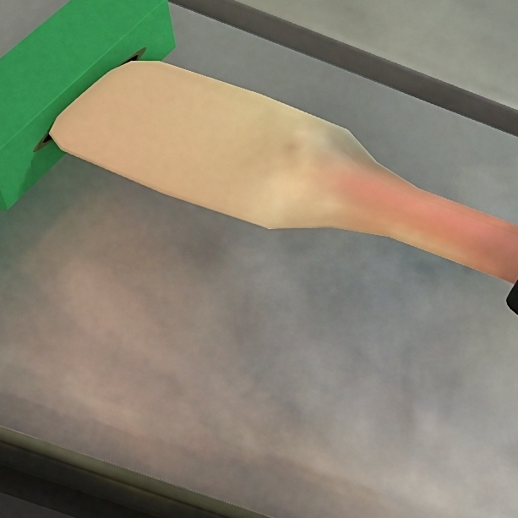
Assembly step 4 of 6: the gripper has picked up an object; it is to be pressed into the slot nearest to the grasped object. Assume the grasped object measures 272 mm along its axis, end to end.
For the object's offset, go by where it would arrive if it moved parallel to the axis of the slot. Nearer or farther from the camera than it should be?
nearer
